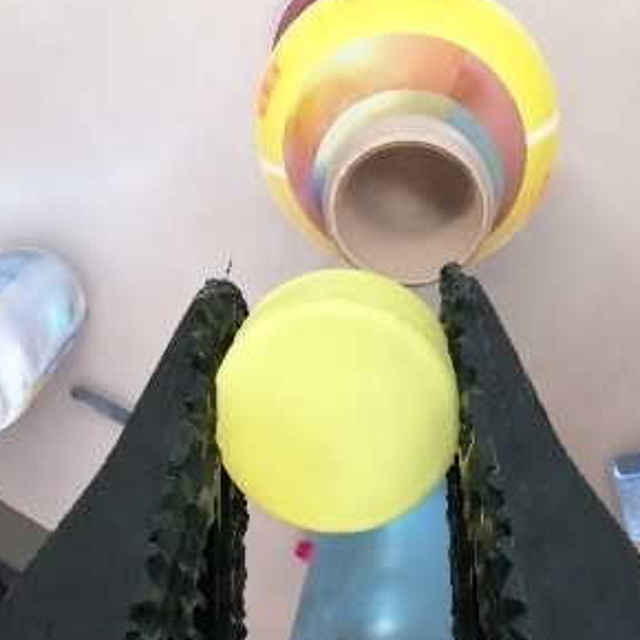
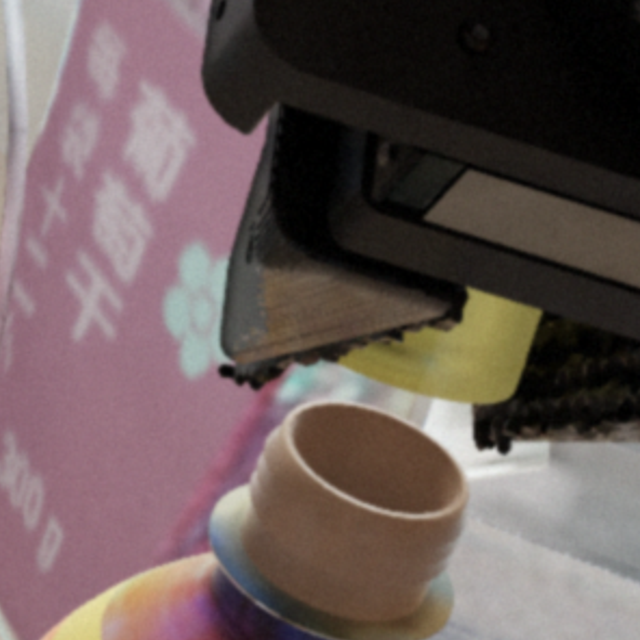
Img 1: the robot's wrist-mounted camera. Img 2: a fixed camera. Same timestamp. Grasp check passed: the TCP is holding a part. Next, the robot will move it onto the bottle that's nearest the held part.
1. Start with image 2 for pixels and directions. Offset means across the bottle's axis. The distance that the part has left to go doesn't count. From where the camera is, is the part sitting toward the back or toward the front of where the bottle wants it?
front

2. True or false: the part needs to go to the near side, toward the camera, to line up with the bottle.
False

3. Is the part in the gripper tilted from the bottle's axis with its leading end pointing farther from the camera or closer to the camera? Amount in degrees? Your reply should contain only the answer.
12° closer

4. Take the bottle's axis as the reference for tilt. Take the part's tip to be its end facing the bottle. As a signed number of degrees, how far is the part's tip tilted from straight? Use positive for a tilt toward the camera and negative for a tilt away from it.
+12°

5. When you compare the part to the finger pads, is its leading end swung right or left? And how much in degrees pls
Hard to tell from this view: probably between 15° left and 73° right. I'd look again from closer, or from another side.

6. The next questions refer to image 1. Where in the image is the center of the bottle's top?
(408, 214)

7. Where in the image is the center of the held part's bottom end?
(342, 379)

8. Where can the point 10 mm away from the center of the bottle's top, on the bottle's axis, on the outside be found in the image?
(408, 238)

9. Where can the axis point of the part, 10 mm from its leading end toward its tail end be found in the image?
(337, 405)

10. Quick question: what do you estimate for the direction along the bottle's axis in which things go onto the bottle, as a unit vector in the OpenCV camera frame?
[0.12, -0.51, 0.85]

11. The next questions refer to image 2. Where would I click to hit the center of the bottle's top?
(376, 459)

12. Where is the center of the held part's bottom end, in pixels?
(391, 348)

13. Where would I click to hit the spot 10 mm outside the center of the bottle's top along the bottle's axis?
(404, 394)

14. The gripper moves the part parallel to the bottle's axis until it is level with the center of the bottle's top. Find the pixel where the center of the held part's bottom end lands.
(321, 512)

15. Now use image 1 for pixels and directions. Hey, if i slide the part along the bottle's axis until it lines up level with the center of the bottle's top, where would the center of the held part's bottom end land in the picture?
(354, 300)

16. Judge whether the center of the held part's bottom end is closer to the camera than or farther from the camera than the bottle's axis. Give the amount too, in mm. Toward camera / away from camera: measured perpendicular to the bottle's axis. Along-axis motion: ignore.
16 mm farther

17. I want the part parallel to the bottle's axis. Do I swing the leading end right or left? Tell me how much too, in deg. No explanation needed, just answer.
0°

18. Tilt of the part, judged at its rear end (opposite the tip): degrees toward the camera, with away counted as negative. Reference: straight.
13°
